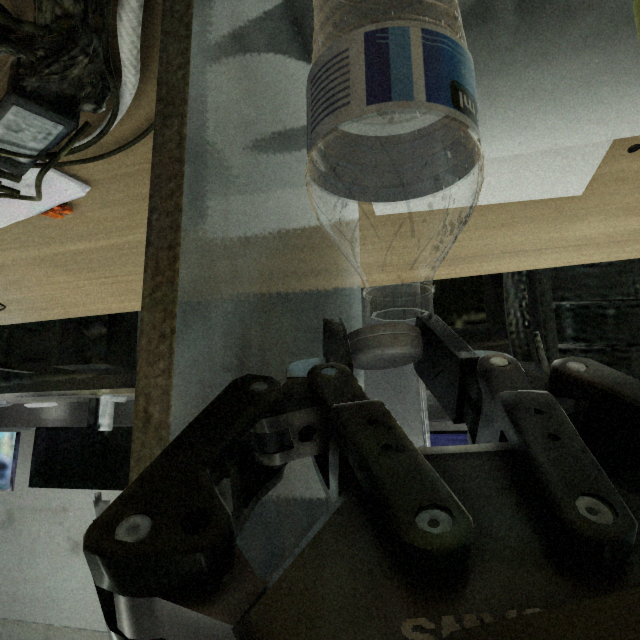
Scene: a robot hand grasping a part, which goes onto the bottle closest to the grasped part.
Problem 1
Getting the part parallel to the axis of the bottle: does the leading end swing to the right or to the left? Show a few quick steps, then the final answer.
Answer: Leading end at x=381, y=335
10 mm back along its center line: x=385, y=363
If it were straight, that would be at x=382, y=363
The difference has a component of 2.6 px to the right
At about 2.97 px/mm, that's 2.6 / 2.97 = 0.9 mm
Its back end leans asin(0.9 / 10) = 5° that way, so its leading end points to the left
Answer: Right
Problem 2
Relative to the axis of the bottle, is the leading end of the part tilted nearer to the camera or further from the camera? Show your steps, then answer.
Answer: If it were straight, the part would be seen about 79° from end-on
It's seen about 74° from end-on
Its back end leans 79 - 74 = 5° nearer to the camera, so its leading end points further from the camera
Answer: Further
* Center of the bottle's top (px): x=399, y=314
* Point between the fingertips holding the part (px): x=378, y=340
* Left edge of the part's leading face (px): x=343, y=339
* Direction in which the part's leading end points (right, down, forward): [-0.08, -0.94, 0.33]
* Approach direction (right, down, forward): [-0.01, -0.97, 0.22]
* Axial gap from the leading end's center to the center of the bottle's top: 8.2 mm
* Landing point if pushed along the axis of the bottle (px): x=380, y=312
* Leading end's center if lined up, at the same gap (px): x=400, y=337
